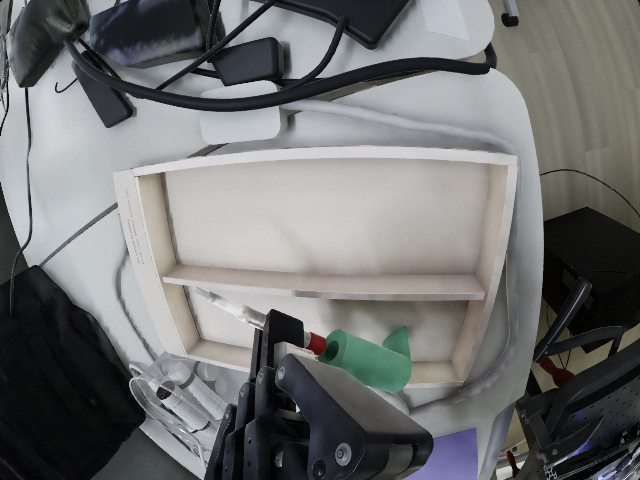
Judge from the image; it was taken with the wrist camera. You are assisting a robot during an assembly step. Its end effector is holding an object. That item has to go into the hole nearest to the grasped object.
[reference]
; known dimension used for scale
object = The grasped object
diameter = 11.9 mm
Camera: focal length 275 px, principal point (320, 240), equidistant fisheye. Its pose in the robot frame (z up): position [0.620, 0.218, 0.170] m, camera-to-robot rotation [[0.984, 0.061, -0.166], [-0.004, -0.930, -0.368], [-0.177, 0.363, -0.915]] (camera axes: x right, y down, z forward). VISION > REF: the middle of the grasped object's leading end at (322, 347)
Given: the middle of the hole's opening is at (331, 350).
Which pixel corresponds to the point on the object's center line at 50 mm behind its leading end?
(246, 314)
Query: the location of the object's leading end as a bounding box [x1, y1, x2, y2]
[317, 338, 328, 356]
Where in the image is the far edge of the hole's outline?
(326, 348)
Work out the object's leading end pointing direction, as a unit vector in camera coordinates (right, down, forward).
[0.82, 0.48, 0.32]
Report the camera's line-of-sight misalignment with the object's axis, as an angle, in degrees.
61.0°
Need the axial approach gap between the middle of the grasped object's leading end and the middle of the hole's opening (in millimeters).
2.4 mm
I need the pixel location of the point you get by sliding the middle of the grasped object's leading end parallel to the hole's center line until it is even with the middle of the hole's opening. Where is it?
(325, 348)
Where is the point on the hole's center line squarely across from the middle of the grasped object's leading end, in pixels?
(328, 349)
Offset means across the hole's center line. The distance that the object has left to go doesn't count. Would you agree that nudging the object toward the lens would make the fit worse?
No
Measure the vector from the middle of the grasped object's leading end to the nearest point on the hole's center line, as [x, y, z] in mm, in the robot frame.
[4.2, 3.4, 4.8]
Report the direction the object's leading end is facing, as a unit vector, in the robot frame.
[0.78, -0.57, -0.26]
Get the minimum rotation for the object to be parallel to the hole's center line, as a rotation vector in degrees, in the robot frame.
[0, 0, -1]
